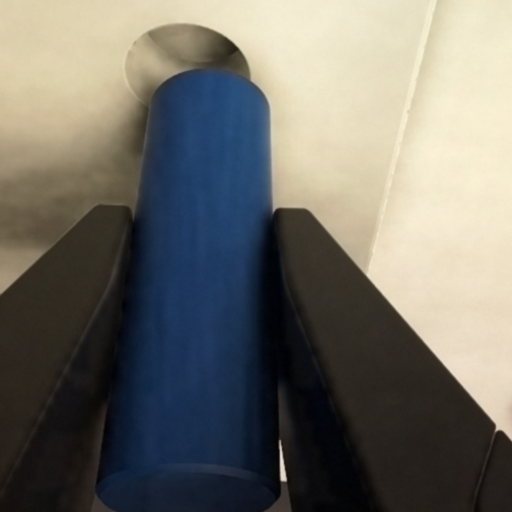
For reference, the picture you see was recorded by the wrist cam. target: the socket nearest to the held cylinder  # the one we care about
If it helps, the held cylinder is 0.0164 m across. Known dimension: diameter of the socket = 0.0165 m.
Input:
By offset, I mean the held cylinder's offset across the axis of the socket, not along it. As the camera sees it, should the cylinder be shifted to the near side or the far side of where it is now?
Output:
the near side

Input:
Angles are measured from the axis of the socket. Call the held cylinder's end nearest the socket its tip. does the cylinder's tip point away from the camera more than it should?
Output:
no

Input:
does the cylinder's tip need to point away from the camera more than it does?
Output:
yes

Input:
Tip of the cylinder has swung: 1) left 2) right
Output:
1

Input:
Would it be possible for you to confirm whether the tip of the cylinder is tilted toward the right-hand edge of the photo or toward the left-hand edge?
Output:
It is tilted toward the left-hand edge.

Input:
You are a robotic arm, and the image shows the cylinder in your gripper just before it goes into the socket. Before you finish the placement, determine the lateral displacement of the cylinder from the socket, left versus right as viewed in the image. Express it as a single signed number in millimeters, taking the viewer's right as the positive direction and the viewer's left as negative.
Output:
+3.8 mm

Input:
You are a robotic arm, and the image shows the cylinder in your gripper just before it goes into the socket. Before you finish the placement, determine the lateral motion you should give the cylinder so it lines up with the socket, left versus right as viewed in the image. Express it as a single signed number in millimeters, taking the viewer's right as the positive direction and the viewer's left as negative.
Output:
-3.8 mm
